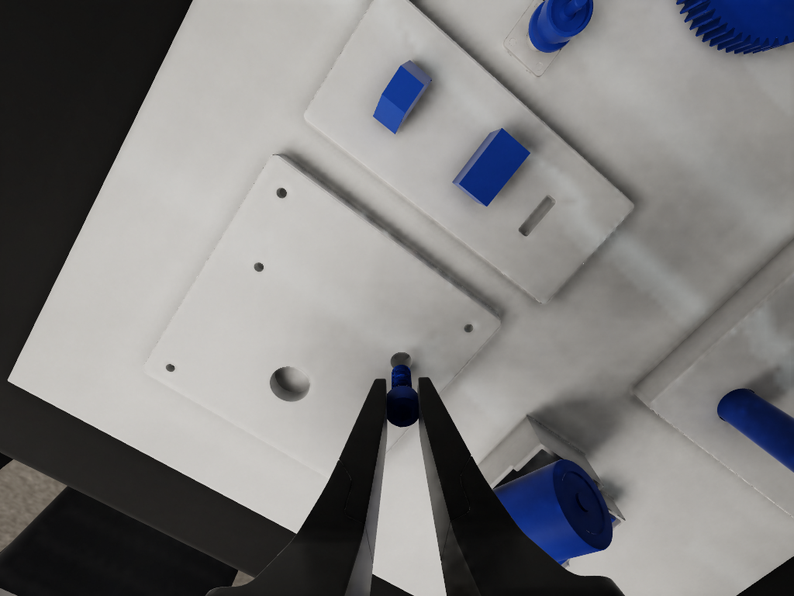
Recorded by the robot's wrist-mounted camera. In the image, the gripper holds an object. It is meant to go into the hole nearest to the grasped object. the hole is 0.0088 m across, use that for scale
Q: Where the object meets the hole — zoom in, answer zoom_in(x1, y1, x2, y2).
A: zoom_in(350, 330, 450, 430)
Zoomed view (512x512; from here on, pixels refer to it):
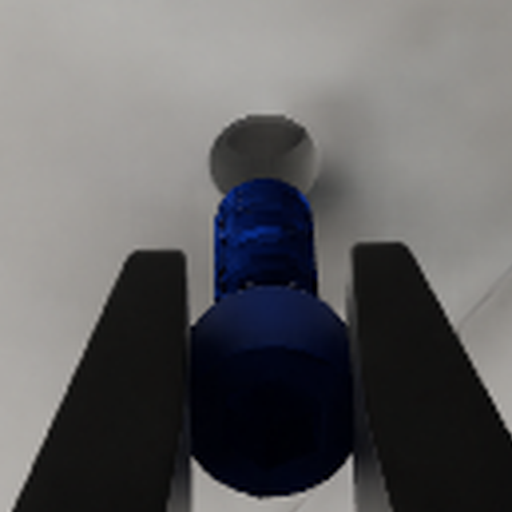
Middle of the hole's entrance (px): (264, 163)
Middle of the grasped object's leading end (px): (263, 218)
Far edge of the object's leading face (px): (264, 261)
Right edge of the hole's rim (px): (318, 161)
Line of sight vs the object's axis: 30°
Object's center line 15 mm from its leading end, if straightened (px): (266, 317)
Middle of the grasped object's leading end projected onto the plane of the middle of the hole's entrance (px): (263, 204)
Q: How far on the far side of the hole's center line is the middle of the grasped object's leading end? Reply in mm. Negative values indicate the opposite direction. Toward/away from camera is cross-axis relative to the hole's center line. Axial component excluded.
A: +3.9
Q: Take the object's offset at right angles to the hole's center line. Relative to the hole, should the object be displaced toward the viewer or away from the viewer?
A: Toward the viewer
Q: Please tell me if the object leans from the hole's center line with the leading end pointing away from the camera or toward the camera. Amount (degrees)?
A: 0°
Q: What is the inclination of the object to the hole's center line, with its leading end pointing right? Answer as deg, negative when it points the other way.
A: 0
